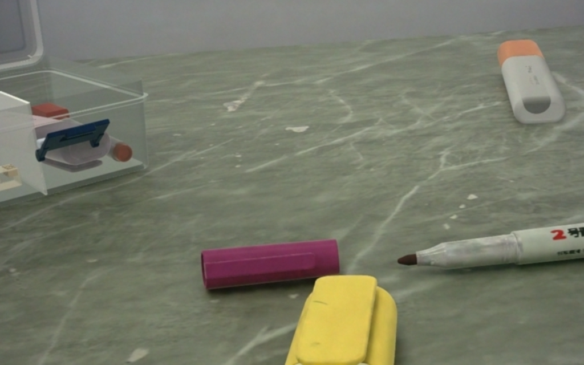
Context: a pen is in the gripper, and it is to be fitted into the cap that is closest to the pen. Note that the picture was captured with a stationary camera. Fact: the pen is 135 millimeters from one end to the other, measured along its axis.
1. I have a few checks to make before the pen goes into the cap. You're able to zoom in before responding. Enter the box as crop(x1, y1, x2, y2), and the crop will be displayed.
crop(300, 150, 490, 340)
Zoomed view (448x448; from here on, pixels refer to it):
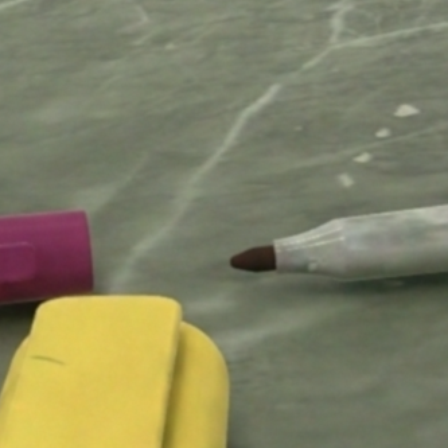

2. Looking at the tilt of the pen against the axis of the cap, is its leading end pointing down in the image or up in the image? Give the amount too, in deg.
1 degree down

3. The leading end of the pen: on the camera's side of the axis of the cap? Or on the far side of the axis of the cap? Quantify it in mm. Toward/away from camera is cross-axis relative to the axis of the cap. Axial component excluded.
Can't tell exactly from this view: somewhere between 11.0 mm to the camera's side and 2.0 mm to the far side. I'd look again from closer, or from another side.

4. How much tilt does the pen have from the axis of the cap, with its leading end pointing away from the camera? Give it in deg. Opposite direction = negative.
0
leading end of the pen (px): (229, 262)
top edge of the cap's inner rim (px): (85, 214)
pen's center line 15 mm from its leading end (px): (348, 249)
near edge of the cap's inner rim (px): (91, 251)
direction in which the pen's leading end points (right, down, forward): [-0.99, 0.11, -0.01]
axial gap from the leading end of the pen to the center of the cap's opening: 17.2 mm
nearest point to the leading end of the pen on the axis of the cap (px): (222, 238)
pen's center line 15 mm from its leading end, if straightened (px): (348, 250)
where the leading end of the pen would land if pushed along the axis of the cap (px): (93, 276)
